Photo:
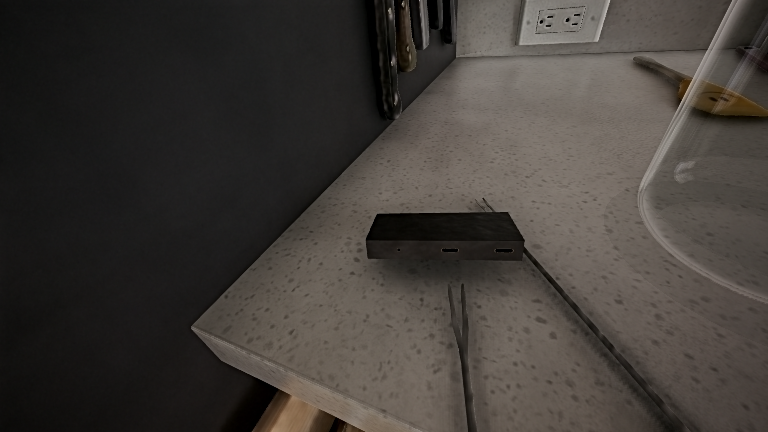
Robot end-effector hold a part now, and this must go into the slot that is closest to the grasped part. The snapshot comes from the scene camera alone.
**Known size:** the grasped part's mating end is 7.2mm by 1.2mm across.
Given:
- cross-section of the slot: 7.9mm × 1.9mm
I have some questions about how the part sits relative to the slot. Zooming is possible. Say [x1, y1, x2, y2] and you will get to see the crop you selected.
[400, 240, 520, 360]
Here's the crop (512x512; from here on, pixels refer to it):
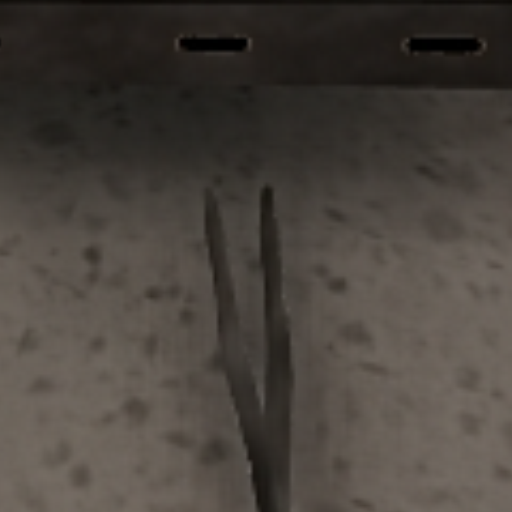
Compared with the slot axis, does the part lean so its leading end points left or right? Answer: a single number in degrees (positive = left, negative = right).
0
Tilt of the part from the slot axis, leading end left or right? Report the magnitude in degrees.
0 degrees
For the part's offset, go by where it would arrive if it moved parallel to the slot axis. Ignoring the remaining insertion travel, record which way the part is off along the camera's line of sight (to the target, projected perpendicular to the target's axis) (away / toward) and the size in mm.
Away, 6.7 mm
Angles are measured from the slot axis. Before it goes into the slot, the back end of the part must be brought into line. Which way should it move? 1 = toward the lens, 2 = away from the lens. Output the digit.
1
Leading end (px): (237, 188)
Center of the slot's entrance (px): (212, 43)
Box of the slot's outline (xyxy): [177, 36, 248, 51]
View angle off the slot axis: 30 degrees
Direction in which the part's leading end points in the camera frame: [0.12, -0.55, 0.83]
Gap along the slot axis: 18.2 mm
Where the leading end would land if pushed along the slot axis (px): (226, 92)
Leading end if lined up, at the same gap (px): (222, 134)
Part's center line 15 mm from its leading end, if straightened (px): (248, 286)
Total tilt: 10 degrees
